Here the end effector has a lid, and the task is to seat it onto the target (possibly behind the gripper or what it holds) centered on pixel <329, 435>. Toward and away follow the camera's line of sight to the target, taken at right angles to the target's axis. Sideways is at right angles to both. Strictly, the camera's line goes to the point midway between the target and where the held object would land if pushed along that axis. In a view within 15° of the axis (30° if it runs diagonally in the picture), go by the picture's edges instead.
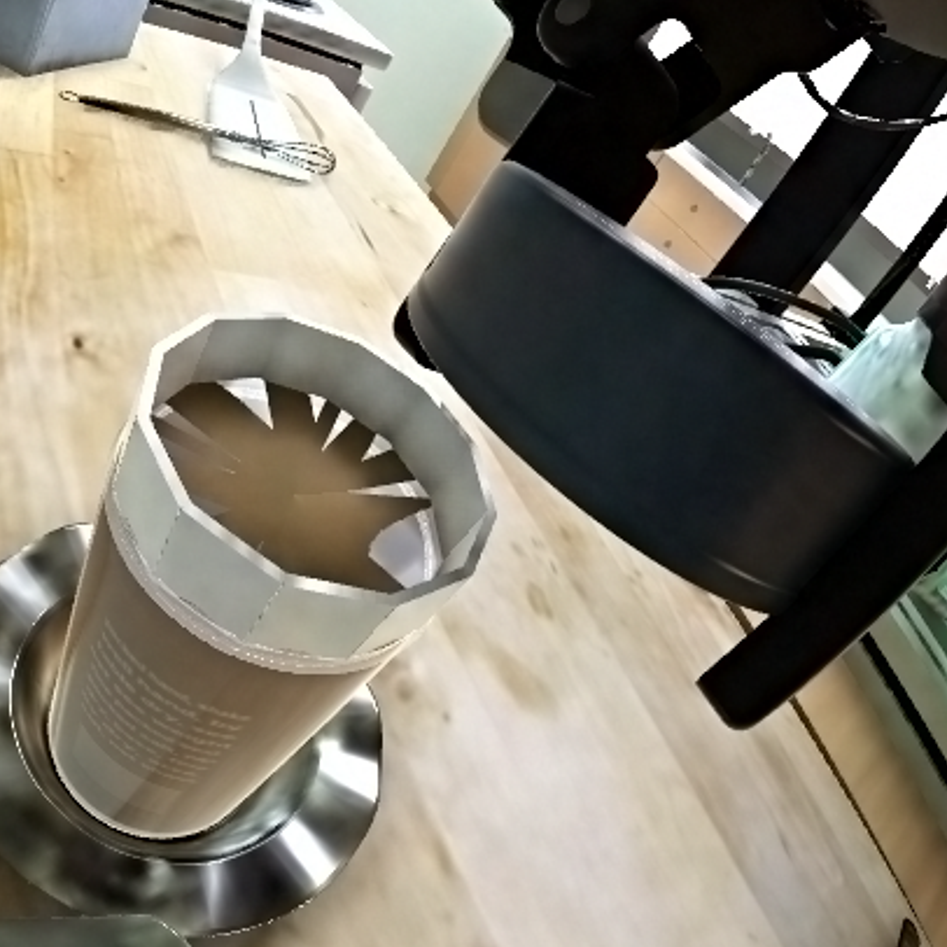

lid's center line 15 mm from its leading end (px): (713, 309)
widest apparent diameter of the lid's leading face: 508 px
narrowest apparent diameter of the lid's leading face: 137 px
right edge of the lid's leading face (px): (808, 564)
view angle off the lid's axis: 76 deg
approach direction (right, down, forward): [-0.46, 0.72, 0.53]
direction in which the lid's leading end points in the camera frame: [-0.49, 0.79, 0.36]
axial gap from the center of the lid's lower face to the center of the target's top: 22.0 mm
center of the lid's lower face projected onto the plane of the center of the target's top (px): (508, 557)

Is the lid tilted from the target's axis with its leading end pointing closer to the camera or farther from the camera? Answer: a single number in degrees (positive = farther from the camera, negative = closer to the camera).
-10

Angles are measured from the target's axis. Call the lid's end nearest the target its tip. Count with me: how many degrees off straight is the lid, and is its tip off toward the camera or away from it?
10 degrees, toward the camera.
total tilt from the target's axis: 11 deg
